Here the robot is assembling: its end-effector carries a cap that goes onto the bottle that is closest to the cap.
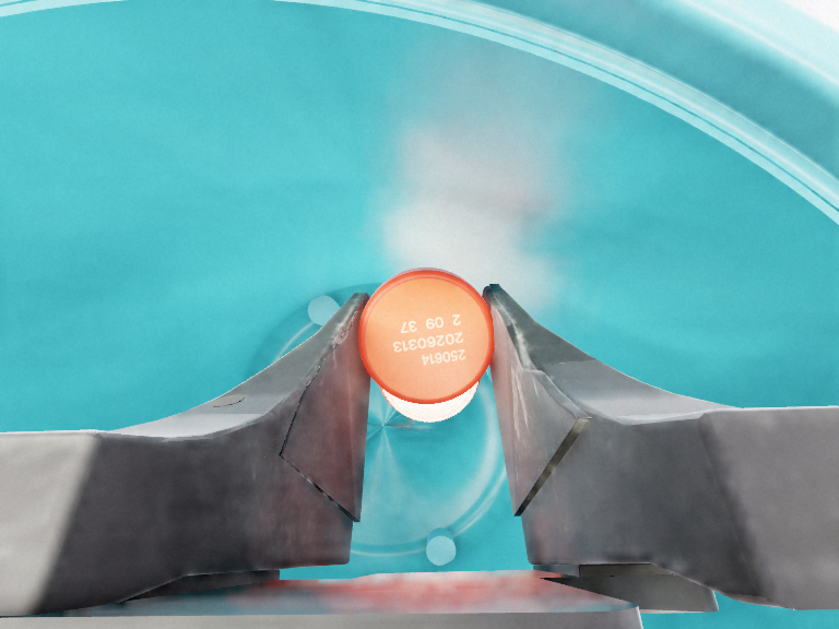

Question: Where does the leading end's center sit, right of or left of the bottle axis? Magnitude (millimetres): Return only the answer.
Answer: left, 1.6 mm

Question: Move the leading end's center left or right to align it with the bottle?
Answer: right

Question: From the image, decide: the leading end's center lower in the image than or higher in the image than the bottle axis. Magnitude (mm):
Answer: higher, 16.3 mm

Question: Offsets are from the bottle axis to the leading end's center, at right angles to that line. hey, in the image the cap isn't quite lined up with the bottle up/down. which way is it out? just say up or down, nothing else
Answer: up

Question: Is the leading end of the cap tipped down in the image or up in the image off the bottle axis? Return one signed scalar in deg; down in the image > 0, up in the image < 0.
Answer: -9

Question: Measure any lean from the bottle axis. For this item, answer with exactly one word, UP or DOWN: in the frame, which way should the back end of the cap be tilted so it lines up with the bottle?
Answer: UP
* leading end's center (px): [426, 331]
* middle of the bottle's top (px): [429, 373]
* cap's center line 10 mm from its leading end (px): [426, 338]
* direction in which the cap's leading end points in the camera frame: [0.00, -0.16, 0.99]
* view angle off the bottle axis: 8°

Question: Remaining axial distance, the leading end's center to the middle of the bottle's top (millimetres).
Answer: Can't tell exactly when looking along the axis: probably 19 to 36 mm. A look from the side would settle it.
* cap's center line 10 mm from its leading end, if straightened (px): [426, 333]
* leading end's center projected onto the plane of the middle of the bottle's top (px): [425, 328]
